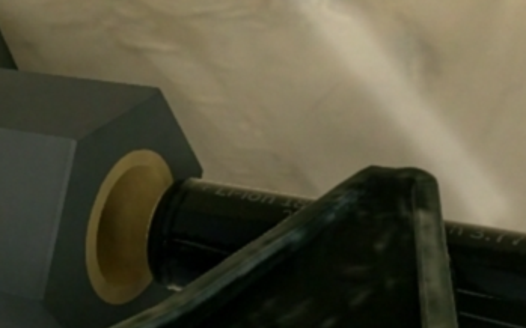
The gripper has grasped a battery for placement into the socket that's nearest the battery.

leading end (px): [168, 230]
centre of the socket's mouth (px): [134, 226]
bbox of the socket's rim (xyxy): [96, 165, 167, 288]
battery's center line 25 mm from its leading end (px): [307, 257]
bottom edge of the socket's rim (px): [119, 289]
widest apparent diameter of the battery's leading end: 111 px
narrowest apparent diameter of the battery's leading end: 50 px
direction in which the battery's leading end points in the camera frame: [-0.94, -0.11, 0.33]
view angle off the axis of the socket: 58°
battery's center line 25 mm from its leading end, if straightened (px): [305, 256]
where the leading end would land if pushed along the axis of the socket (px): [153, 227]
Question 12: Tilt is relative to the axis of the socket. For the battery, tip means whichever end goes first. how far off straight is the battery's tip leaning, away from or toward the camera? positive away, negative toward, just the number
-3°
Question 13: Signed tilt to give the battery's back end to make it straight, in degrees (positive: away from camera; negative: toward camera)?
-3°
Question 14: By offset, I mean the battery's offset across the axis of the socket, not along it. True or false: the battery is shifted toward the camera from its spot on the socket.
False
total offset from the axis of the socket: 6.2 mm
